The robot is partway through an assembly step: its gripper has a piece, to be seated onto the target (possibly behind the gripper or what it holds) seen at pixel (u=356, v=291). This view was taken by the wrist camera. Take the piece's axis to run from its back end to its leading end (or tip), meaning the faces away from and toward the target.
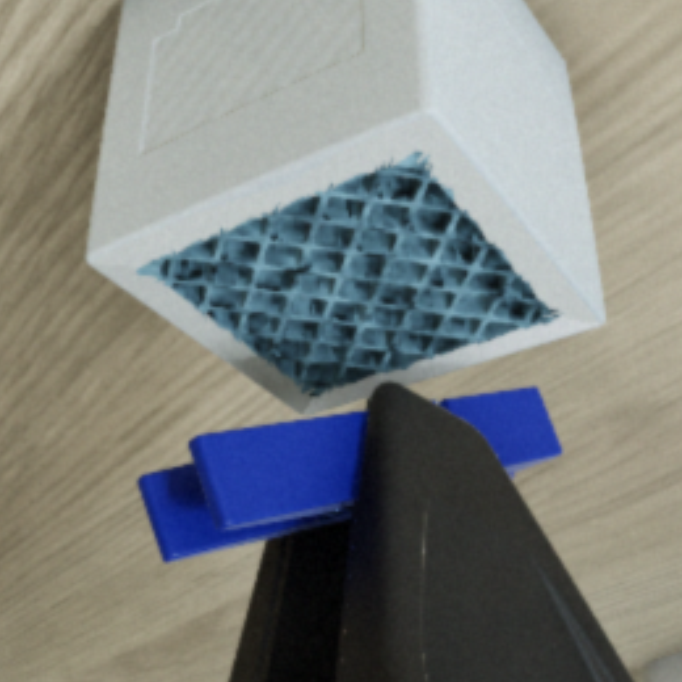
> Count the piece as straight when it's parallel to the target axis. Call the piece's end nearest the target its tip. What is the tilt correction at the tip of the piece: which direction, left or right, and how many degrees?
Right, 19°

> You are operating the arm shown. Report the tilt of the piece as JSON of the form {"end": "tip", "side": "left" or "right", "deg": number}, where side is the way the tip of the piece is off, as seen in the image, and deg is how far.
{"end": "tip", "side": "left", "deg": 19}

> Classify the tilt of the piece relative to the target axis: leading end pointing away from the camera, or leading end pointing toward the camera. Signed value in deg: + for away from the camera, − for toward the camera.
-16

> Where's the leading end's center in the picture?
(360, 421)

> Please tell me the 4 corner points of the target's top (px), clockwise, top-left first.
(75, 259), (434, 103), (612, 325), (302, 420)

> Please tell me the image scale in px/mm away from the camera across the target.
5.7

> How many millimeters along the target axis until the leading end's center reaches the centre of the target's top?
14.7 mm

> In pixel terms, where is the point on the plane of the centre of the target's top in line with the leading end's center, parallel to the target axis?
(358, 291)
